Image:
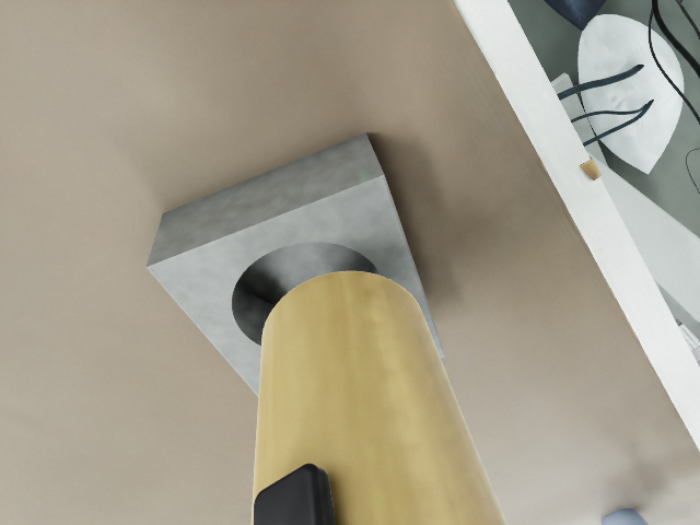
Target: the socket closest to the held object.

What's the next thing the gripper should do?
Swing the held object's rear end 6 degrees to the far side, pivoting on its leading end. Shift the held object 15.1 mm left and 1.2 mm to the far side. Then guide it straight in.
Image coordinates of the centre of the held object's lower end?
(344, 335)
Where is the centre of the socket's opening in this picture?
(310, 304)
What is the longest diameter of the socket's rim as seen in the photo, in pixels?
155
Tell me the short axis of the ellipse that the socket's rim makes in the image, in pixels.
111
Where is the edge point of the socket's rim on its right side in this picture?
(385, 292)
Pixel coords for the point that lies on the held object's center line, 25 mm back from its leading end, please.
(351, 372)
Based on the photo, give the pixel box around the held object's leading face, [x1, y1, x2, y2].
[263, 269, 422, 390]
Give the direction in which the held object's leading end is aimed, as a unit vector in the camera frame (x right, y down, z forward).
[-0.12, -0.53, 0.84]
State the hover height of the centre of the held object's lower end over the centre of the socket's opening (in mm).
27.7
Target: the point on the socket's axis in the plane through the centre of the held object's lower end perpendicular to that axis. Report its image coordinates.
(315, 342)
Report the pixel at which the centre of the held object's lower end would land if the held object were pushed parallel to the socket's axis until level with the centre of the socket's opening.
(337, 298)
